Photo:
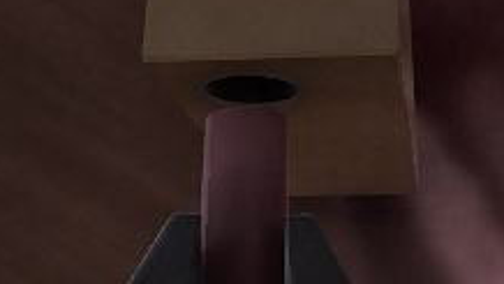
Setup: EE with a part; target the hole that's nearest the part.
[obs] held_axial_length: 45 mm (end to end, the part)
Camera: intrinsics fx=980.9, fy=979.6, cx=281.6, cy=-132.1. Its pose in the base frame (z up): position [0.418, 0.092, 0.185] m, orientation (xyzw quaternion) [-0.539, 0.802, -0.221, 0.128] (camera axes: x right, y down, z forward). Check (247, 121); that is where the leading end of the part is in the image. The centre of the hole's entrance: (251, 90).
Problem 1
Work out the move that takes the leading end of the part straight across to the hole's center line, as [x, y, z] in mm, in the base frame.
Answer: [-0.1, -0.3, -1.6]

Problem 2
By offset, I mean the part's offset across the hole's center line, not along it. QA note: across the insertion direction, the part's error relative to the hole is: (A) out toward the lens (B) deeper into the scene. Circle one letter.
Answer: A

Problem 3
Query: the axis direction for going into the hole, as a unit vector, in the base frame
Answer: [0.92, -0.40, 0.00]

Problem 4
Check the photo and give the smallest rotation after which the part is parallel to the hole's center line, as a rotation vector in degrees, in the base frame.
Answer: [-2, -5, -1]

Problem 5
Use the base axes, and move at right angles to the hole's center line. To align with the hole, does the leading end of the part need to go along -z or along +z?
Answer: -z

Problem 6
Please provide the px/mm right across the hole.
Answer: 8.0

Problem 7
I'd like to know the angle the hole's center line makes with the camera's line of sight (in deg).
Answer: 73°

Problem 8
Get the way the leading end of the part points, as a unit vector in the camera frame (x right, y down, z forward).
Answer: [0.01, -0.81, 0.58]

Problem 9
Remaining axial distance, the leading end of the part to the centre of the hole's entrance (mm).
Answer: 4.3 mm

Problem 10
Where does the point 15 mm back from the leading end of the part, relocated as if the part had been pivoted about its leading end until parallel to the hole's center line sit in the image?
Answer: (242, 252)

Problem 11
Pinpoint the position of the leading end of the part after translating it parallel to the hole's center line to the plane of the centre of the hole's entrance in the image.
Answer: (248, 86)
